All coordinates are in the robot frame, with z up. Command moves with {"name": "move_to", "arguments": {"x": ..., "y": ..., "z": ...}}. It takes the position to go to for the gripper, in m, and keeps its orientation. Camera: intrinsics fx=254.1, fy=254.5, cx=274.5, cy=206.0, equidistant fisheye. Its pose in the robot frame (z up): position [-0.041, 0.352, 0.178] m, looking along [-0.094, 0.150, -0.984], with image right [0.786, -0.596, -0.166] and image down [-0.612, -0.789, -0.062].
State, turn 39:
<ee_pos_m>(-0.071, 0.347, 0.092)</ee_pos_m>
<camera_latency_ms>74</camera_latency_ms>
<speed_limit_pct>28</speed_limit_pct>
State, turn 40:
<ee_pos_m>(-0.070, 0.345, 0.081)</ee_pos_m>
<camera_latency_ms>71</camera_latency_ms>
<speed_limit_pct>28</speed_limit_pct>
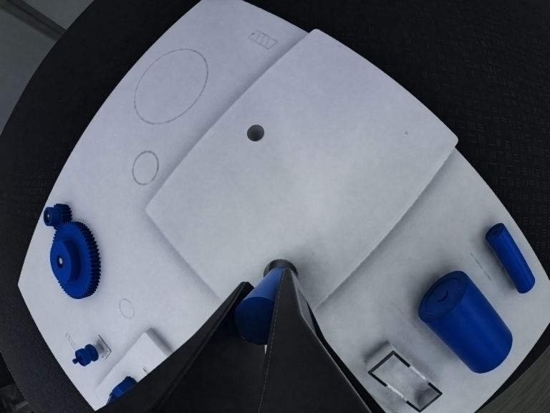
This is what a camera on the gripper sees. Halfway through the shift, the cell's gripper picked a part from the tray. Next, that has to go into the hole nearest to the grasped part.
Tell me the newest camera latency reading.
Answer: 71 ms

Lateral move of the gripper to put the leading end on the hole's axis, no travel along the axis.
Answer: {"name": "move_to", "arguments": {"x": -0.069, "y": 0.348, "z": 0.081}}
